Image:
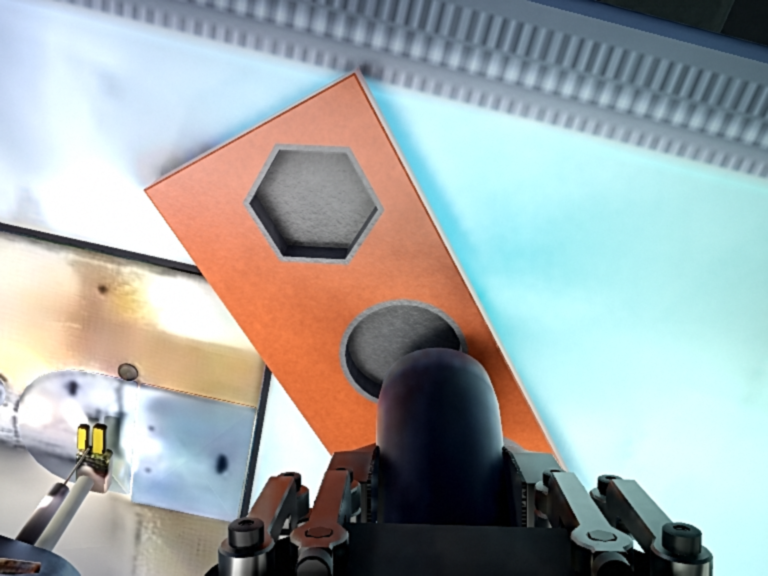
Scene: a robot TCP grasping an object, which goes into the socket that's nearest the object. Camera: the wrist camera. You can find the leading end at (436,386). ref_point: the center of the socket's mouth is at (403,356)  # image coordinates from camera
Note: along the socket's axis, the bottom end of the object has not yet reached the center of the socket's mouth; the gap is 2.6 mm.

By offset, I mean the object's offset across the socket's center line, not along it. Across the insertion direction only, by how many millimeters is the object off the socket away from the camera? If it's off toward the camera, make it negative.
+12 mm

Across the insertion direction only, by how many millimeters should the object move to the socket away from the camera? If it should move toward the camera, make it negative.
-12 mm

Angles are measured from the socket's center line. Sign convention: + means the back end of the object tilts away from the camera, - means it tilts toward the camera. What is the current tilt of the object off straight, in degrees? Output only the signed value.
+9

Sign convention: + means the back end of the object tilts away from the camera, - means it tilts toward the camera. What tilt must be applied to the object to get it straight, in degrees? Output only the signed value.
-9

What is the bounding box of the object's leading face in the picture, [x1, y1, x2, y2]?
[383, 345, 489, 423]

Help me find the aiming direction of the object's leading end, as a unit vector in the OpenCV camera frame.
[0.03, -0.57, 0.82]

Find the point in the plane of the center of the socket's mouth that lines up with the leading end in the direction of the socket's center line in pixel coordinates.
(436,382)

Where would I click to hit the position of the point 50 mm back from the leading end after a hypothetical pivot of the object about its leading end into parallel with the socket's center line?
(440,479)

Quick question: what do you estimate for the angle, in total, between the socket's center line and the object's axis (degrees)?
9°
